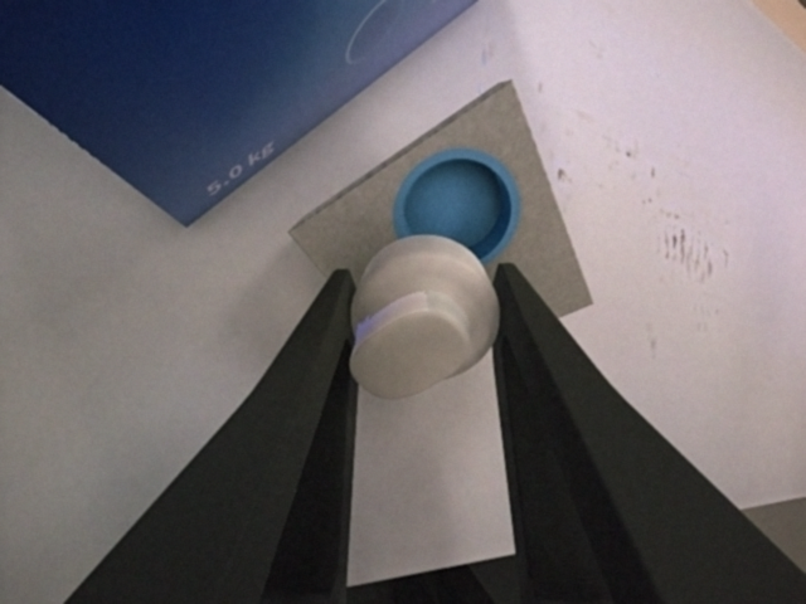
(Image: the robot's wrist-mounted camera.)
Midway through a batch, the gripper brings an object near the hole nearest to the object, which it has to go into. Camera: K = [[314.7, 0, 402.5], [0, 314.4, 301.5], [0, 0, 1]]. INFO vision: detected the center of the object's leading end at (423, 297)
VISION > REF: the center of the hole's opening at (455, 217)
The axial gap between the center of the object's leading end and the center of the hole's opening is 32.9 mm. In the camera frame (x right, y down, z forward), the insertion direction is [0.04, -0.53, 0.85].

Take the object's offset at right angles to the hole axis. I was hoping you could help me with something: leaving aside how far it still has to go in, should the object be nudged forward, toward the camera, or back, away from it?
forward
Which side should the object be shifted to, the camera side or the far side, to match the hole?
The camera side, 8.8 mm.
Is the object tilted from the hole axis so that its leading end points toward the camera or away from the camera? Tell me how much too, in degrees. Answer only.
Away, 5°
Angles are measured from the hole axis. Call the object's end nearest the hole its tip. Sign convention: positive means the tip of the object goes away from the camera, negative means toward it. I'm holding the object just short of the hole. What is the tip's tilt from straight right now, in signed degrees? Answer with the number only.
5
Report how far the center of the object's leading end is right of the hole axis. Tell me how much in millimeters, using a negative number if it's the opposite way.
-12.8
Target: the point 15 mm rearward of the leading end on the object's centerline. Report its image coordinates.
(424, 328)
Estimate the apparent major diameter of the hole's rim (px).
113 px
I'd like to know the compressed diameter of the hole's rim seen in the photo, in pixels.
104 px
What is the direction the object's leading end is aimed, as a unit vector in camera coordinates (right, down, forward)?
[0.05, -0.45, 0.89]
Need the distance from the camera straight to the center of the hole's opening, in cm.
10.9 cm
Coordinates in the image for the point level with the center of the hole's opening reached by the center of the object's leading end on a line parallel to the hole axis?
(422, 249)
